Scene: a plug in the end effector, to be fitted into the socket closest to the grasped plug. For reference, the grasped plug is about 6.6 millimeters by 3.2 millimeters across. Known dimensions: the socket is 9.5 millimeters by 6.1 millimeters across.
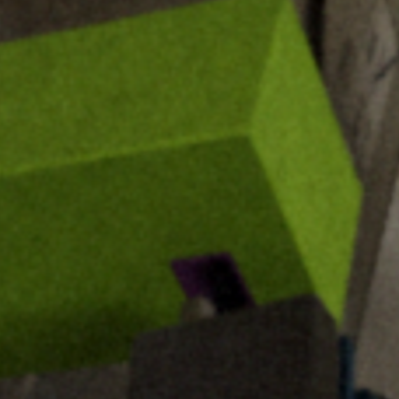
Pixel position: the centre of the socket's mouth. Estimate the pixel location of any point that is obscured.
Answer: (217, 293)
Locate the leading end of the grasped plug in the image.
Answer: (209, 314)
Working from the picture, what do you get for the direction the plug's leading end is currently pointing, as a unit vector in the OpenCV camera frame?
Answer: [0.08, -0.84, 0.54]
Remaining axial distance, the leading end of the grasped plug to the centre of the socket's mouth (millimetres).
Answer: 7 mm
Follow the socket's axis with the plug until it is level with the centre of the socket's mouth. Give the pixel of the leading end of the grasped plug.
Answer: (220, 271)
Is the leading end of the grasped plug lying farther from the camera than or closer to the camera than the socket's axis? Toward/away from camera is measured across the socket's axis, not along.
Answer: closer
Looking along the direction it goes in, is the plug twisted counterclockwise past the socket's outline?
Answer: Yes.
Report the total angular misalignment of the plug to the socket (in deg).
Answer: 8°
